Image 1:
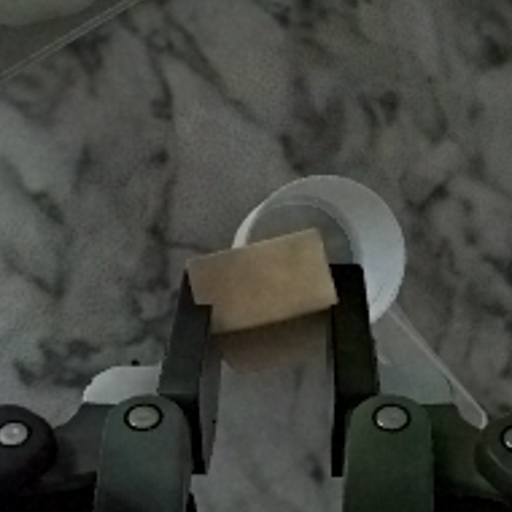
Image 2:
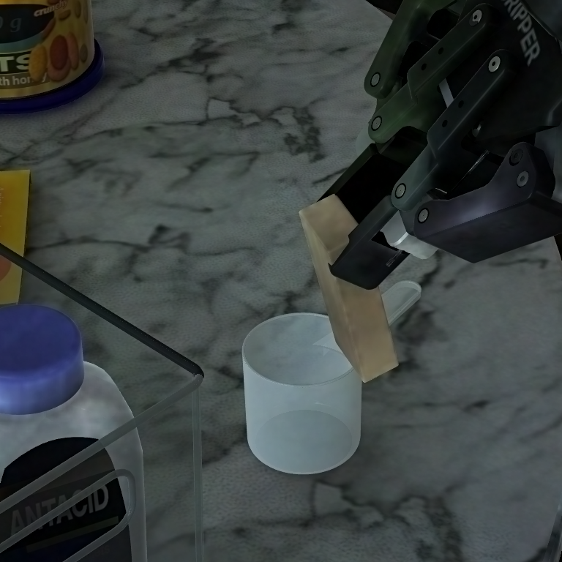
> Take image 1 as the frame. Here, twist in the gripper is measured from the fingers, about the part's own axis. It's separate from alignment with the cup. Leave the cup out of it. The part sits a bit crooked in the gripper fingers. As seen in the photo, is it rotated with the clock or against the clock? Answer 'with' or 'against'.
against
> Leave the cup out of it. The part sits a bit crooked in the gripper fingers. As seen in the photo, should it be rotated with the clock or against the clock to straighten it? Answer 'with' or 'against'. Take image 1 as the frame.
with
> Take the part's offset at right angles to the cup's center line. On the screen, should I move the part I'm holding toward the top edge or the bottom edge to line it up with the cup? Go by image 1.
top
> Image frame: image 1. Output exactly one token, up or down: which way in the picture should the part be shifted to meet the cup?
up
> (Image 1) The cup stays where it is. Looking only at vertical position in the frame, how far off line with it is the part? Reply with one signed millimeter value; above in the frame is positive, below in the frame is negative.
-22 mm
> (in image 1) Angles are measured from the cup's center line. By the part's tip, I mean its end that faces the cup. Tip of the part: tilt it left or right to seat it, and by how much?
Left by 10.1°
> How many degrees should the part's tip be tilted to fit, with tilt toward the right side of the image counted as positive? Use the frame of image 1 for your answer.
-10.1°
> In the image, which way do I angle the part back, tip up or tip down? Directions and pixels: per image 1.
Tip up
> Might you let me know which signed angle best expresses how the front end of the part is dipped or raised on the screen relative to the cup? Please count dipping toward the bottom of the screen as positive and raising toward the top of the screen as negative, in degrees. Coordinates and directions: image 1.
+12.7°
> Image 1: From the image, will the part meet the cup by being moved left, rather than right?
No
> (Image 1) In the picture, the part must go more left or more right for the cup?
More right
